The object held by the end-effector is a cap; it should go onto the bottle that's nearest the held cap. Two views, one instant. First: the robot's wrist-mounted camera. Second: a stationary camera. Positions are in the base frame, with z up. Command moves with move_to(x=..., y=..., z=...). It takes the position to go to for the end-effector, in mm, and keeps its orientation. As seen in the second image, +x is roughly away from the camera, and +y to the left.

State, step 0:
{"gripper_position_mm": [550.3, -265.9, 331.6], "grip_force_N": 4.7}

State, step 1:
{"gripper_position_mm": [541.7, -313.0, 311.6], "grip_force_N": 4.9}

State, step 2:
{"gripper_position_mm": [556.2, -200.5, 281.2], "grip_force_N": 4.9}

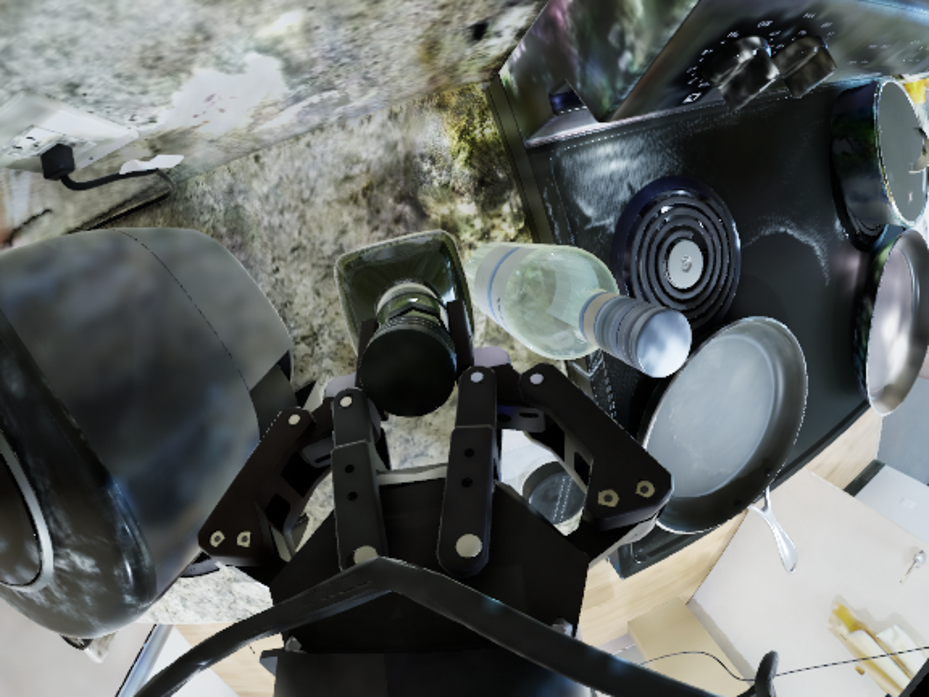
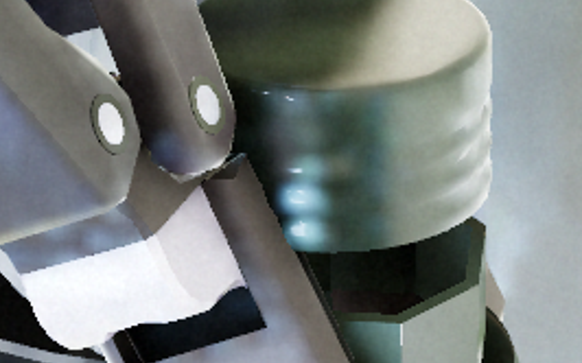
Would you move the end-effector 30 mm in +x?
move_to(x=586.2, y=-200.5, z=281.2)
